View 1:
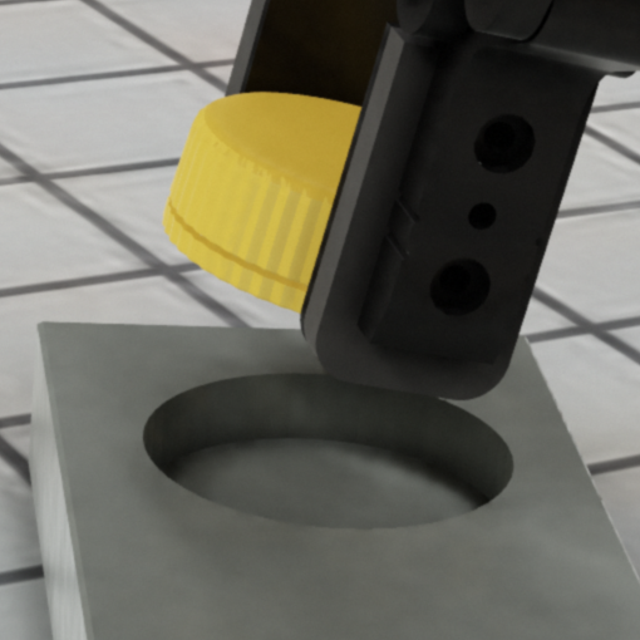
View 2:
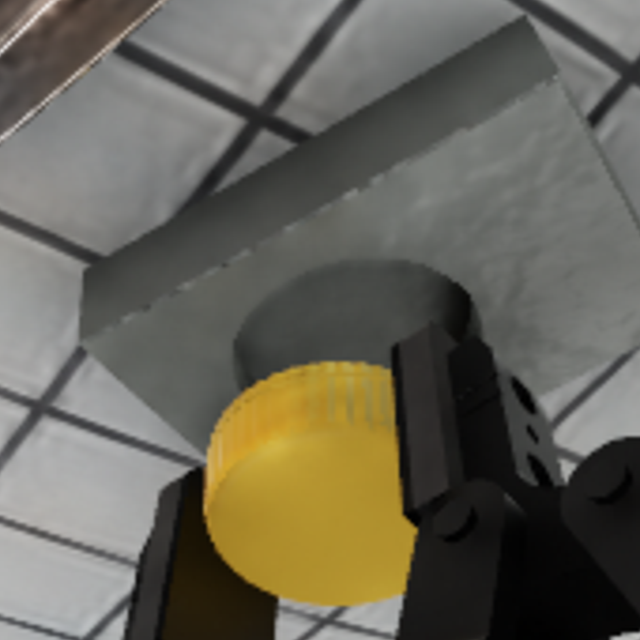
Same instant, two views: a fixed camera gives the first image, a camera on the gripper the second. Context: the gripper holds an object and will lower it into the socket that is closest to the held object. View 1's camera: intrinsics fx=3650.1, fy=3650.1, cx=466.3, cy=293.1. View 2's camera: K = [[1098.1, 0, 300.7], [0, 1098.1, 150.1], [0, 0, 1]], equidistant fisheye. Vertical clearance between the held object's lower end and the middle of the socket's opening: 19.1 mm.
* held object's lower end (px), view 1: (333, 266)
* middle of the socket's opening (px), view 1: (328, 447)
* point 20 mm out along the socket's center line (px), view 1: (344, 282)
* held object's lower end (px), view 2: (338, 463)
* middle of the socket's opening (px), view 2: (359, 355)
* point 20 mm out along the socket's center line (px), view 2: (377, 448)
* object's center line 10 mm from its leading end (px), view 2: (338, 508)
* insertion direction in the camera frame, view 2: [-0.10, -0.56, 0.82]
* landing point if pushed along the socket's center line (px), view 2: (323, 374)
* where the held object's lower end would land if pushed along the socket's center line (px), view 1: (319, 422)
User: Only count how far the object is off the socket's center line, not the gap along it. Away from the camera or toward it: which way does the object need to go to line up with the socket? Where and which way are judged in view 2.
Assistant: toward
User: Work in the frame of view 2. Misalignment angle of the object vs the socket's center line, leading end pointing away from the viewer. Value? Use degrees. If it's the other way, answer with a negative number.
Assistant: 9
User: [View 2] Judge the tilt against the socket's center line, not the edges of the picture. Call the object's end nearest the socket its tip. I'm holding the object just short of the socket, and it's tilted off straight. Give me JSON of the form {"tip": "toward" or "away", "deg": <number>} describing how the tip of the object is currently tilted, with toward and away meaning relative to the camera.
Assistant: {"tip": "away", "deg": 9}
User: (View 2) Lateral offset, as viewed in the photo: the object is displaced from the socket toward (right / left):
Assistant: Left
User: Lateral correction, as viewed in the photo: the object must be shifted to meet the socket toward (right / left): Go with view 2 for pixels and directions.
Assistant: Right
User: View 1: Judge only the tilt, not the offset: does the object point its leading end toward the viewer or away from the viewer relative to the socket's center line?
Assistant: toward
